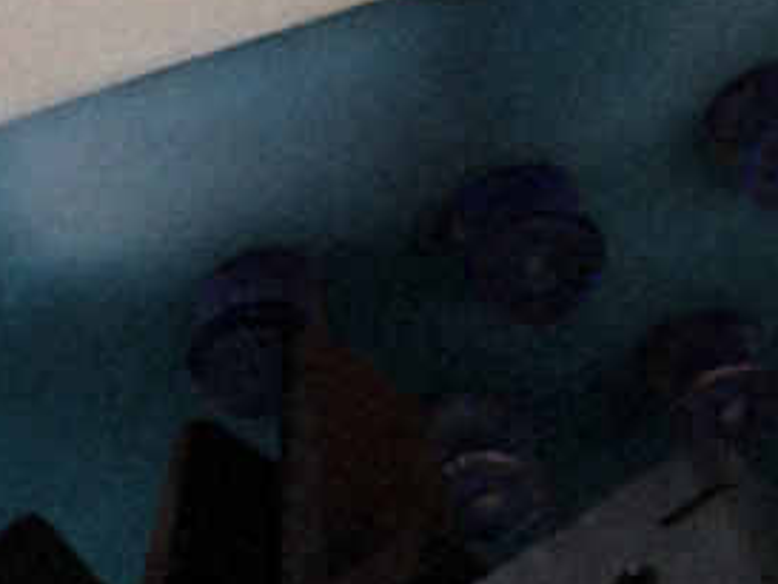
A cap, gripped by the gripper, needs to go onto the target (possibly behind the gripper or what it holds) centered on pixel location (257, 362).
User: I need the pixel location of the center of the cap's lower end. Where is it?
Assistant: x=256, y=375
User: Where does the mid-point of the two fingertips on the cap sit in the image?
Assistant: x=300, y=425
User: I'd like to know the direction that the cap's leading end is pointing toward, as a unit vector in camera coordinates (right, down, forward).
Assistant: [0.01, -0.38, 0.92]
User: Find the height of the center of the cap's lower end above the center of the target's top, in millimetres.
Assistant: 4.7
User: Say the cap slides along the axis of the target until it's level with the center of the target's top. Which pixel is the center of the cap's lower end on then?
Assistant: x=258, y=360
